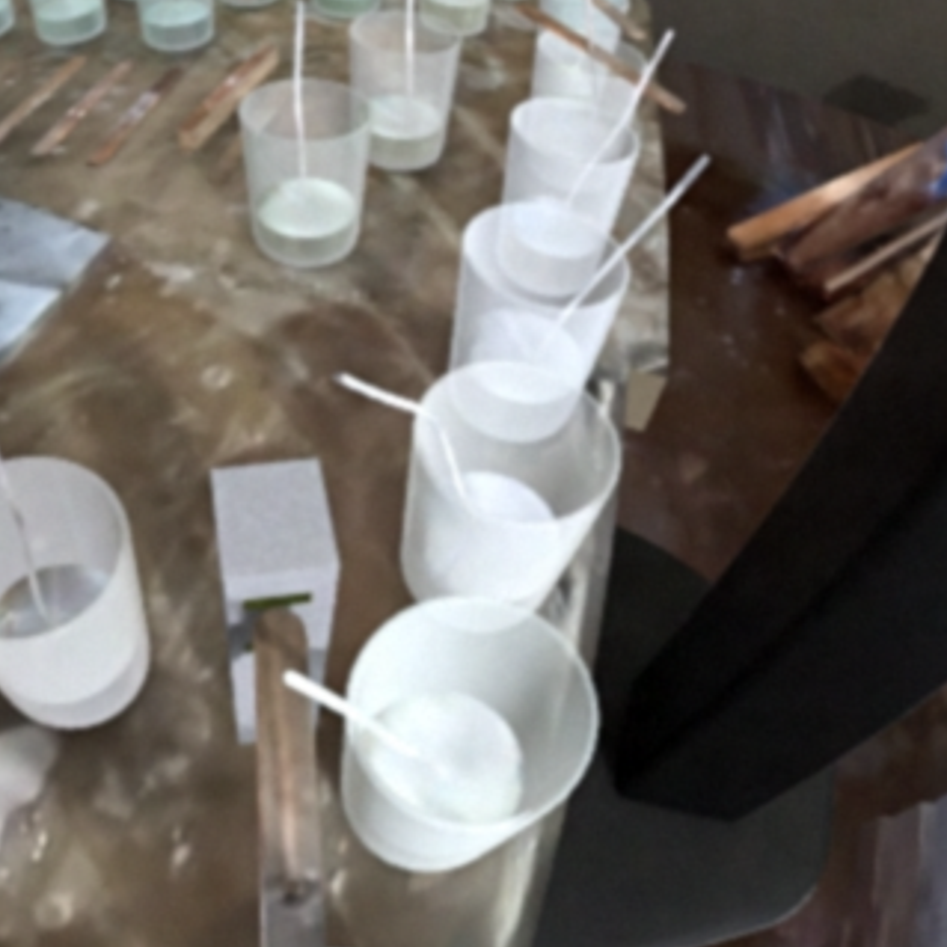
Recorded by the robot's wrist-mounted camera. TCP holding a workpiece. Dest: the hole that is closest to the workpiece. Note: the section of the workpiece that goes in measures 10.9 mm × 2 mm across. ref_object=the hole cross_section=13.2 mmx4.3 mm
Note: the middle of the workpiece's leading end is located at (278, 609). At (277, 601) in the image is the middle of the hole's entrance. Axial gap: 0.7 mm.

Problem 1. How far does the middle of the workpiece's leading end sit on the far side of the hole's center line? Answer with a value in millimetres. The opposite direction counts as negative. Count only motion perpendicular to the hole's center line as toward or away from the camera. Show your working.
Leading end at (278, 609), hole at (277, 601)
Gap along the axis ≈ 0.7 mm
Pushed straight in, it lands at (278, 606)
Its miss has a component of 5.6 px farther from the camera
Scale that way ≈ 2.18 px/mm
Offset = 5.6 / 2.18 = 2.6 mm
=> 2.6
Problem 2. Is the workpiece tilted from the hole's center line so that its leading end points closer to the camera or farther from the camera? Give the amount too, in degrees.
Farther, 4°
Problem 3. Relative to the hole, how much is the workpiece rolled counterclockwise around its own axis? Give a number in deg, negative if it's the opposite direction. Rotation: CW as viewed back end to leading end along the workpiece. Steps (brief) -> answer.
Across its leading end, its midline runs from (260, 608) to (296, 610)
Matched to the hole, that would run from (260, 610) to (296, 608)
So it's rolled about 8° clockwise
=> -8
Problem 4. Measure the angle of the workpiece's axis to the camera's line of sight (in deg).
60°
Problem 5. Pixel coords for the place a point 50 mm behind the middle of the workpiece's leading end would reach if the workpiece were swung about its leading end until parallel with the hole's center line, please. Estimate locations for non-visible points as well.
(312, 843)
